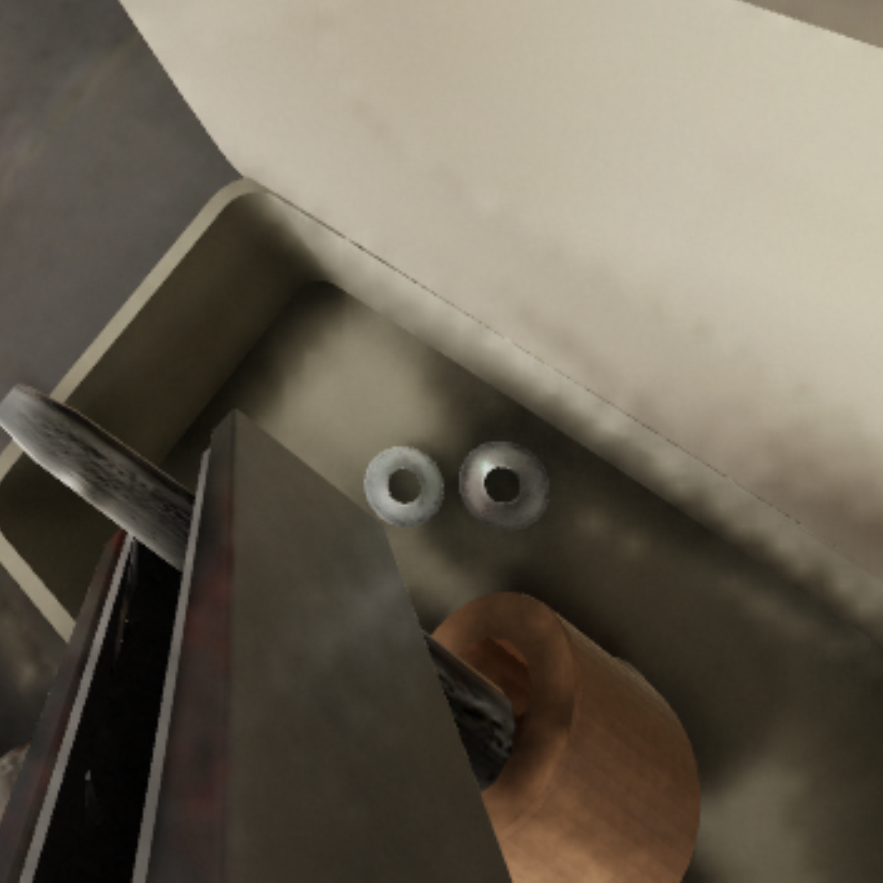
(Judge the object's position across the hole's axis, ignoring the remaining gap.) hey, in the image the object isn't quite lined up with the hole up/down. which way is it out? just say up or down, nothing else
down
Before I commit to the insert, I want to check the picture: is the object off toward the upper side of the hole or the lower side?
It's off toward the lower side in the picture.
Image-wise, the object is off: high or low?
Low
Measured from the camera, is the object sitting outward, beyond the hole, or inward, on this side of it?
Inward
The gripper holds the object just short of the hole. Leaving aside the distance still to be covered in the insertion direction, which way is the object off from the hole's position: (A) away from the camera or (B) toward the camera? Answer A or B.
B
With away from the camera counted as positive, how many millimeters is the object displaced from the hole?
-5 mm
